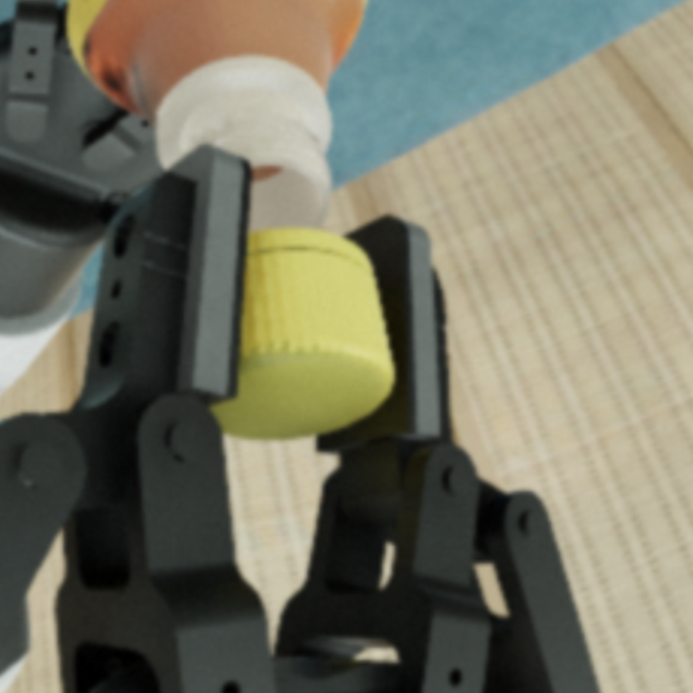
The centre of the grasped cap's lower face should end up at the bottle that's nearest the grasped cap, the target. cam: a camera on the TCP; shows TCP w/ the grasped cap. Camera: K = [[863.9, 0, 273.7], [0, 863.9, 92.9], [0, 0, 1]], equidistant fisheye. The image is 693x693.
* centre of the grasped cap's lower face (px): (276, 283)
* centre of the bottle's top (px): (260, 211)
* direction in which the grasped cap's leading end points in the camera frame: [-0.11, -0.69, 0.72]
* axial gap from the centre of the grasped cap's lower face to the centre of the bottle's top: 16.4 mm
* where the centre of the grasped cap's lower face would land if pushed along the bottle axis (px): (260, 209)
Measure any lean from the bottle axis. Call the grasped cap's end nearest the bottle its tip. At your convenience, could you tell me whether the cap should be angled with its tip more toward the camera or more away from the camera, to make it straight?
Away
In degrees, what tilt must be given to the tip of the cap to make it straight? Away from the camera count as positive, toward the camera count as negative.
+4°
